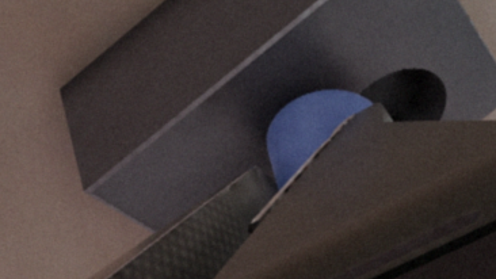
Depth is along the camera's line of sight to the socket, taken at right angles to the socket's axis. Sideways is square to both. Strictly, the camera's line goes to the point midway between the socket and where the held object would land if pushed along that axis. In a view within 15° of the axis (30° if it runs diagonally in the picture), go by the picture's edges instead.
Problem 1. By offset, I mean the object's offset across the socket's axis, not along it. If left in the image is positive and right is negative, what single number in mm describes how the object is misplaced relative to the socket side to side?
+11.6 mm

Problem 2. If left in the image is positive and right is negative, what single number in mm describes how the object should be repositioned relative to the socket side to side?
-11.6 mm

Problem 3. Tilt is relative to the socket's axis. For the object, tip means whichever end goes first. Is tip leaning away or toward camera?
away

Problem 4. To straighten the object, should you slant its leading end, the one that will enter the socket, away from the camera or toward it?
toward

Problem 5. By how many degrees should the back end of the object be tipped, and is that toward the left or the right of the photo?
12°, toward the right.

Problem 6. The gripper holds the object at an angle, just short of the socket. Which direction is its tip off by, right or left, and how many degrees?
Right, 12 degrees

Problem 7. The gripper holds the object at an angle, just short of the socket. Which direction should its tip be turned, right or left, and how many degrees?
Left, 12 degrees

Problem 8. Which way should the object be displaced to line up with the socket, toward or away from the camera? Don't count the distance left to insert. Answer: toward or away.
away

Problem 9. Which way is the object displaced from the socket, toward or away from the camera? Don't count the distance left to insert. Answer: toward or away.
toward
